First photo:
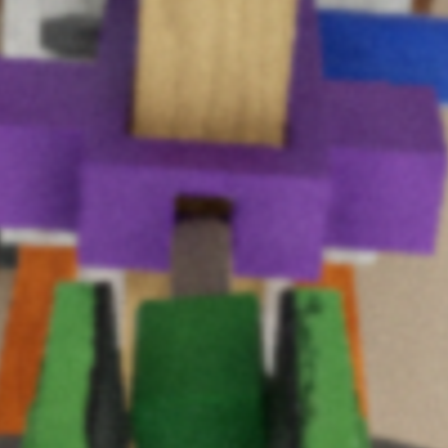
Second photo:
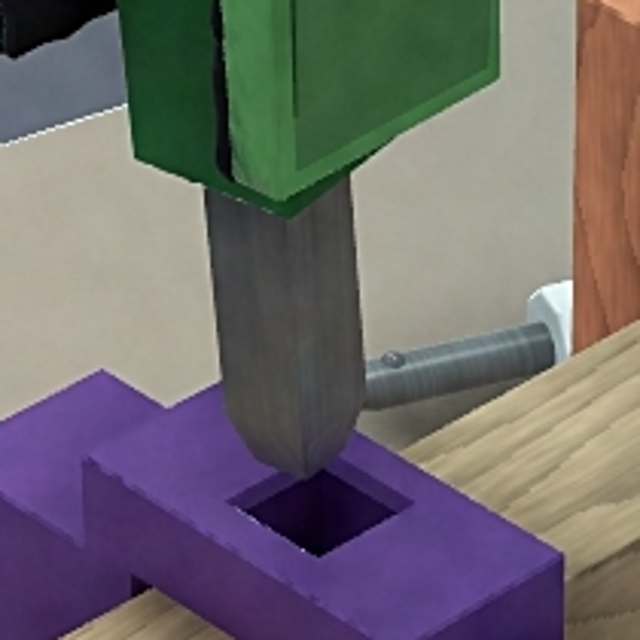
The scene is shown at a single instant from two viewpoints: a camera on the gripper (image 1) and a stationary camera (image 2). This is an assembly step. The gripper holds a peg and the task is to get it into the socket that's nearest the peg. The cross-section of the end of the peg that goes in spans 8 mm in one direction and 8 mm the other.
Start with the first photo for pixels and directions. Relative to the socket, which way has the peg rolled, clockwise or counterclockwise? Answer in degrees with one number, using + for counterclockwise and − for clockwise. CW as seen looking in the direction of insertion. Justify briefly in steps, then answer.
Across its leading end, its midline runs from (181, 234) to (222, 231)
Matched to the socket, that would run from (181, 232) to (222, 234)
So it's rolled about 9° counterclockwise
=> 9

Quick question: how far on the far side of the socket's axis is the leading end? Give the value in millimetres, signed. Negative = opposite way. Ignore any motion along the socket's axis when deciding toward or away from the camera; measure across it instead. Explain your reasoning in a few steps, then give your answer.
The first photo: leading end at (202, 233), socket at (202, 224)
The second photo: leading end at (300, 456), socket at (320, 502)
Let g be the gap along the axis, d the offset away from the first photo's camera, and s the offset to the right in the first photo
s ≈ 0.0 mm
In the first photo it looks 1.2 mm out along the axis: 0.54 g + 0.84 d = 1.2
In the second photo it looks 3.6 mm out along the axis: 0.81 g + 0.41 d + 0.41 s = 3.6
Solving: g = 5.5 mm, d = -2.1 mm
=> -2.1

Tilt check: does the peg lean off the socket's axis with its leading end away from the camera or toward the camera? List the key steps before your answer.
If it were straight, the peg would be seen about 33° from end-on
It's seen about 30° from end-on
Its tail end leans 33 - 30 = 3° toward the camera, so its leading end points away from the camera
=> away

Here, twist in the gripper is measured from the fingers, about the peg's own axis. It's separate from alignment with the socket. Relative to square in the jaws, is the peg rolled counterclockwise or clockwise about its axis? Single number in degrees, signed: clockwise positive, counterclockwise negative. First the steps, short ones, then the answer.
Across its leading end, its midline runs from (181, 234) to (222, 231)
Square in the fingers, that would run from (181, 232) to (222, 233)
So it's rolled about 7° counterclockwise
=> -7
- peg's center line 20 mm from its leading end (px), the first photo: (202, 309)
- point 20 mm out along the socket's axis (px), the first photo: (200, 305)
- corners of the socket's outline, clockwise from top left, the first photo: (172, 195), (237, 199), (232, 253), (168, 249)
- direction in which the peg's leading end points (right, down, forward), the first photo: [-0.05, -0.46, 0.89]
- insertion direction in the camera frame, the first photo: [-0.02, -0.51, 0.86]
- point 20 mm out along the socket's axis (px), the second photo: (316, 286)
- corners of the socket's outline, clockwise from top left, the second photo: (234, 501), (322, 453), (405, 502), (317, 552)
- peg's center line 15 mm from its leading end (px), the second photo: (286, 295)
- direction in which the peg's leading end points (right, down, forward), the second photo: [0.03, 0.80, 0.60]
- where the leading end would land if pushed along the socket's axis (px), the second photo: (301, 514)
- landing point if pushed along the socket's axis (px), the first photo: (202, 212)

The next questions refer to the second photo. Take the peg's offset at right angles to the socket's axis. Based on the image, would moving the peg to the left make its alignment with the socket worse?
Yes

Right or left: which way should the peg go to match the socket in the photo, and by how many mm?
Right, 1.5 mm

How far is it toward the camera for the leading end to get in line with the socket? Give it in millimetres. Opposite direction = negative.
-1.5

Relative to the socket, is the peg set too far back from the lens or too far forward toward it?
Too far forward toward the lens, 1.5 mm.
